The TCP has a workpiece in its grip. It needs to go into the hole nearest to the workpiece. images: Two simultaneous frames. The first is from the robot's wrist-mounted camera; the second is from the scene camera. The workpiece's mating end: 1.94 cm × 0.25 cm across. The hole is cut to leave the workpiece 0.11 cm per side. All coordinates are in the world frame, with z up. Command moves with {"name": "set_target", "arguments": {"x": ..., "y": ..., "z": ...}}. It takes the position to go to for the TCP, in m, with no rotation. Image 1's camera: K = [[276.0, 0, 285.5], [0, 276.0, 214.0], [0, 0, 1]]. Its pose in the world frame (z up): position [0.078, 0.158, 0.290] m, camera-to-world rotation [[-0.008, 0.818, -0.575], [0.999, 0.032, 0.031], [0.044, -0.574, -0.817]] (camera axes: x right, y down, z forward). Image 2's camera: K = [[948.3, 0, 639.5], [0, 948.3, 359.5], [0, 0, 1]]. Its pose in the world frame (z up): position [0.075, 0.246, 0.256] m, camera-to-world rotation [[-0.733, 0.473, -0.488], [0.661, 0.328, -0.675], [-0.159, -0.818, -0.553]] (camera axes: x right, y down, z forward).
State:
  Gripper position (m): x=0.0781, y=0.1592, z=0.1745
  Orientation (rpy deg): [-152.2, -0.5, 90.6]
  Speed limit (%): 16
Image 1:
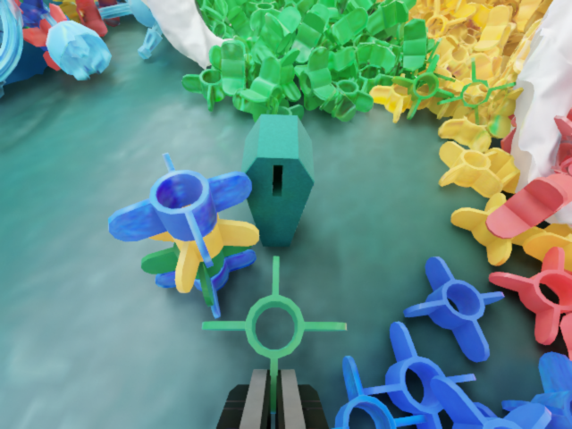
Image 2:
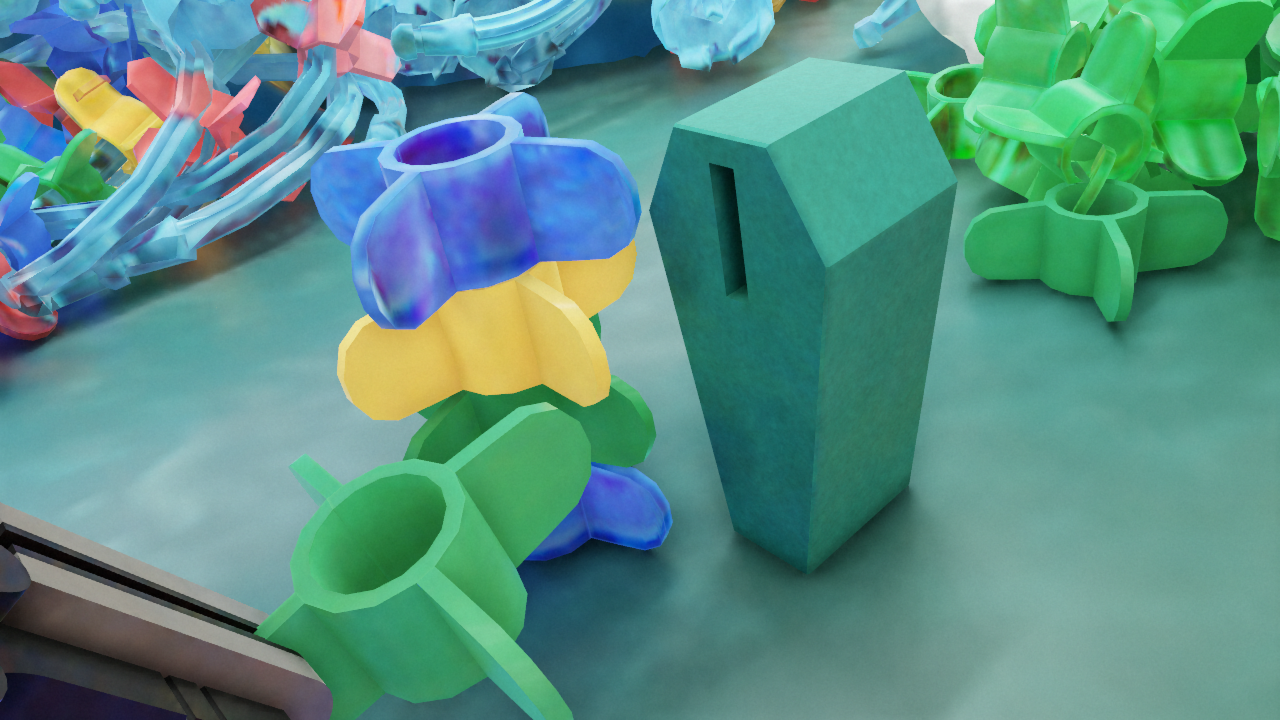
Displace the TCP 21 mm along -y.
{"name": "set_target", "arguments": {"x": 0.0781, "y": 0.1382, "z": 0.1745}}
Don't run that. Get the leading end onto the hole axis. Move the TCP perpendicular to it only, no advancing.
{"name": "set_target", "arguments": {"x": 0.0781, "y": 0.1585, "z": 0.1886}}
